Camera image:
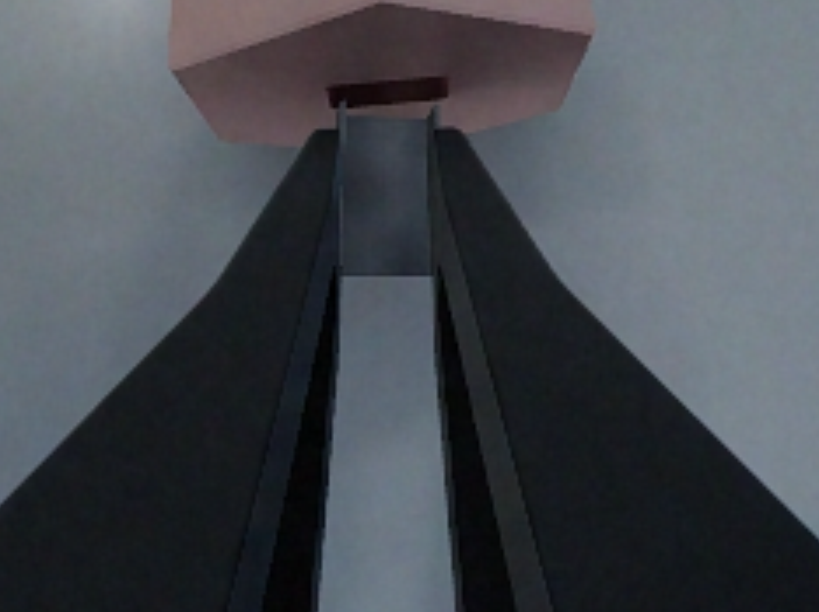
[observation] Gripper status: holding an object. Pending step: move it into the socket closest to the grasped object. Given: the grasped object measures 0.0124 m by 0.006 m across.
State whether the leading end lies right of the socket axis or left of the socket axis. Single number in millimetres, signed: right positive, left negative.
-0.5

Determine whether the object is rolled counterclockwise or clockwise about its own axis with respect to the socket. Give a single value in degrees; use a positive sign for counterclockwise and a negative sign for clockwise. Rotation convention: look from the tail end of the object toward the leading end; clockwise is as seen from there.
-11

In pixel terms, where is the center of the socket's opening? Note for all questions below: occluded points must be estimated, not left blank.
x=388, y=93

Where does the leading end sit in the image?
x=386, y=110

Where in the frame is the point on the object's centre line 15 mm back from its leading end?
x=387, y=232

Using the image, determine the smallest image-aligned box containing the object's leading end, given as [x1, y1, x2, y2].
[335, 100, 439, 120]

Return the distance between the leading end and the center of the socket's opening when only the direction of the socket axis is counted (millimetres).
2.4 mm

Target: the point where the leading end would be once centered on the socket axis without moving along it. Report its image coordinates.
x=390, y=111
